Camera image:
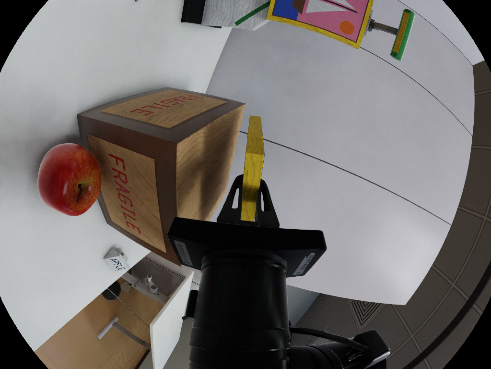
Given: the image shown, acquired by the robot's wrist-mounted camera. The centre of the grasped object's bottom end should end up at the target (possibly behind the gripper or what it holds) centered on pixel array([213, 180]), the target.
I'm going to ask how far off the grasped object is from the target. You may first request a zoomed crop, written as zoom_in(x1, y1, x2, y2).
zoom_in(50, 0, 340, 290)
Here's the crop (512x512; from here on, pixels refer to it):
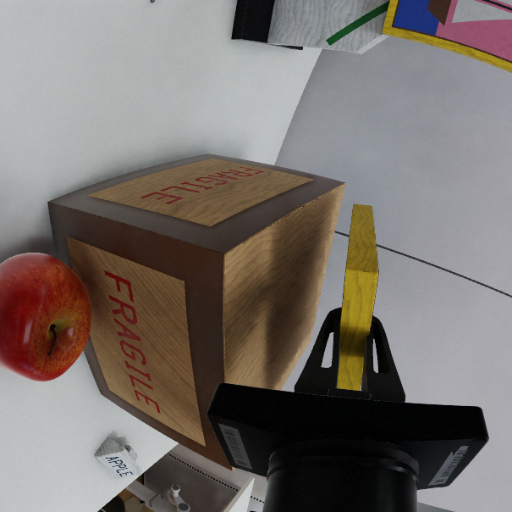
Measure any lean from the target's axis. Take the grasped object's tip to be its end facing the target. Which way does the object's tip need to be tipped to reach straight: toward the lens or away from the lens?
Away from the lens, by 5°.
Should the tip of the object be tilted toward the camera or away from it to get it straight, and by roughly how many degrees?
Away from the camera, 5°
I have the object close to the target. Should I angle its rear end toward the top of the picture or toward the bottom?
Bottom
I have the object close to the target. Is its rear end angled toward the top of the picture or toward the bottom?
Top
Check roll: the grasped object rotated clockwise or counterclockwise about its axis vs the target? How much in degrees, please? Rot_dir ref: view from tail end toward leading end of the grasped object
1° clockwise
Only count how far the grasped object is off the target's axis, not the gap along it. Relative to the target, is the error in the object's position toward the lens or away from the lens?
Toward the lens
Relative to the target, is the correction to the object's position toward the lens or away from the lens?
Away from the lens
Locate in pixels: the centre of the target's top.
[288, 318]
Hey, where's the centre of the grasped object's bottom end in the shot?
[339, 333]
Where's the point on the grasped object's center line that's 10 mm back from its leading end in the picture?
[352, 334]
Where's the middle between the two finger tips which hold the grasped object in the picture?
[353, 316]
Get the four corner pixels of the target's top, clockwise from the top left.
[225, 254], [346, 182], [311, 340], [233, 471]
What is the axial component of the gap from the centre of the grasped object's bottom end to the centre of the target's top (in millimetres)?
46.5
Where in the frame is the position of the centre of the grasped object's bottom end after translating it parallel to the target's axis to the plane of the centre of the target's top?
[285, 313]
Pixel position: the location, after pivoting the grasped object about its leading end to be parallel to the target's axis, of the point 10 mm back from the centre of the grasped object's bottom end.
[352, 337]
